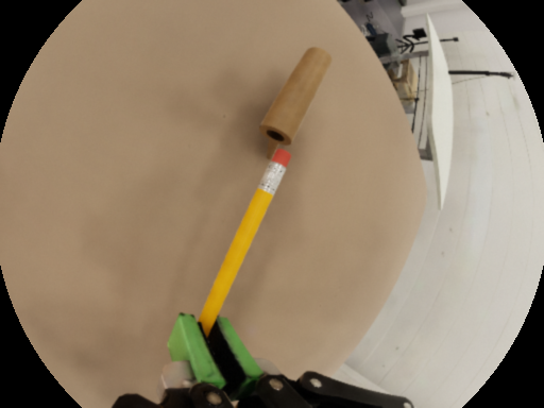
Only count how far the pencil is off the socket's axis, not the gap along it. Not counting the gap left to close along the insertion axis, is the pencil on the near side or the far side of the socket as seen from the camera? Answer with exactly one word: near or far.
near
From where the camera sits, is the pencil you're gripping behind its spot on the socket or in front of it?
In front
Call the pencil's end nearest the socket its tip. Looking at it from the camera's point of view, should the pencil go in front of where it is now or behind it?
behind
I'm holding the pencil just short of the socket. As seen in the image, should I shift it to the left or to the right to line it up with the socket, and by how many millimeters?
To the left, 6.7 mm
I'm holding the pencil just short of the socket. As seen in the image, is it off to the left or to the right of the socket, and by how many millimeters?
To the right, 6.7 mm
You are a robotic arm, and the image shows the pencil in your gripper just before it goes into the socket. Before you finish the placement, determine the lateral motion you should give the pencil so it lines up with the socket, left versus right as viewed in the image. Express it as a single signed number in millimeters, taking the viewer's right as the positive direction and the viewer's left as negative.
-6.7 mm
